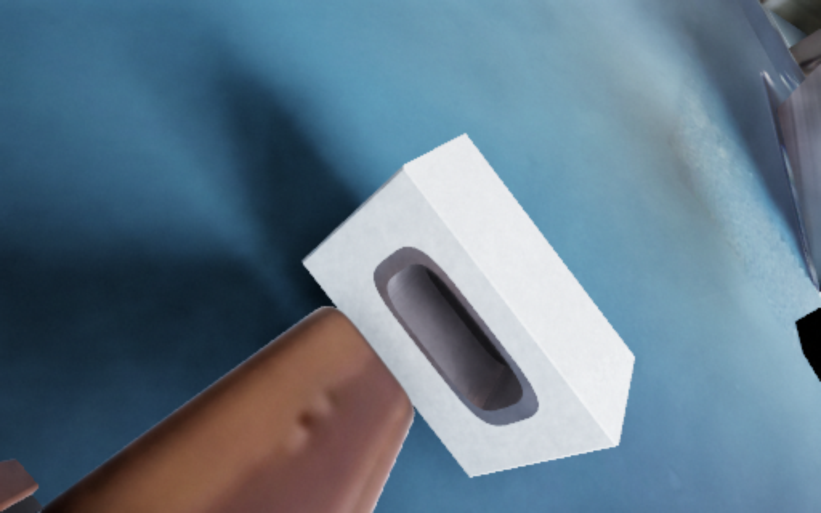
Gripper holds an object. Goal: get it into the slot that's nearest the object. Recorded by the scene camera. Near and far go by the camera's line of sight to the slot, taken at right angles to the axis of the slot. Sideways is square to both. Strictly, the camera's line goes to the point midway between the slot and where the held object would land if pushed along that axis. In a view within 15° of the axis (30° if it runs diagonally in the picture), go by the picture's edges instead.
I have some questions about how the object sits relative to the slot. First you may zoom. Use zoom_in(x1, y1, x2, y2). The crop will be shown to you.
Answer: zoom_in(120, 43, 590, 513)
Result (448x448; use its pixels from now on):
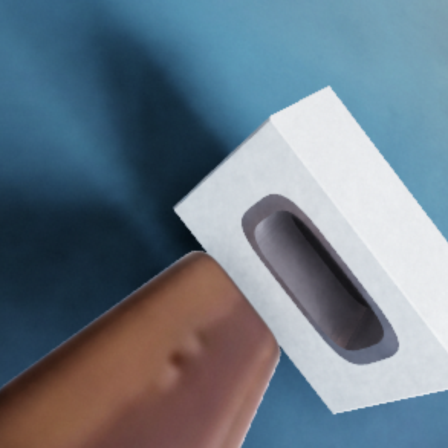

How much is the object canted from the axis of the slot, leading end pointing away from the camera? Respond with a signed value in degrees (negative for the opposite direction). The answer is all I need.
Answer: 10.9

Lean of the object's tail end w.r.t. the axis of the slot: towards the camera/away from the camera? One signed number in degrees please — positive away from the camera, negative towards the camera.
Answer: -10.9

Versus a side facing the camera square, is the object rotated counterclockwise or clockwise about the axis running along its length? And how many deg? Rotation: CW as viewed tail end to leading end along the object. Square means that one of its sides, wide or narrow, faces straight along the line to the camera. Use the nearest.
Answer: clockwise, 16.6°

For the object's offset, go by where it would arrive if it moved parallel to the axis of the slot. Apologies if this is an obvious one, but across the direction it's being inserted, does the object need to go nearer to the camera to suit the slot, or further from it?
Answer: nearer

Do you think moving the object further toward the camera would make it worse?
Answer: No

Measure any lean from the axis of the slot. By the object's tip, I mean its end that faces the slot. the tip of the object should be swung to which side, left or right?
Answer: right

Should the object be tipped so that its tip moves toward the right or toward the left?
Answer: Its tip should move toward the right.

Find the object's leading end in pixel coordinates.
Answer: [232, 304]

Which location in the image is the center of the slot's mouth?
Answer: [317, 283]

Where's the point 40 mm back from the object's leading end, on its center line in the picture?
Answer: [137, 422]

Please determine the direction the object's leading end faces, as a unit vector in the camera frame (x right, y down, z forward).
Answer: [0.34, -0.32, 0.88]

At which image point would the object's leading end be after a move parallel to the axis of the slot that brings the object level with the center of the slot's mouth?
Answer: [239, 297]

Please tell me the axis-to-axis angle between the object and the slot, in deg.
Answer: 11.7°
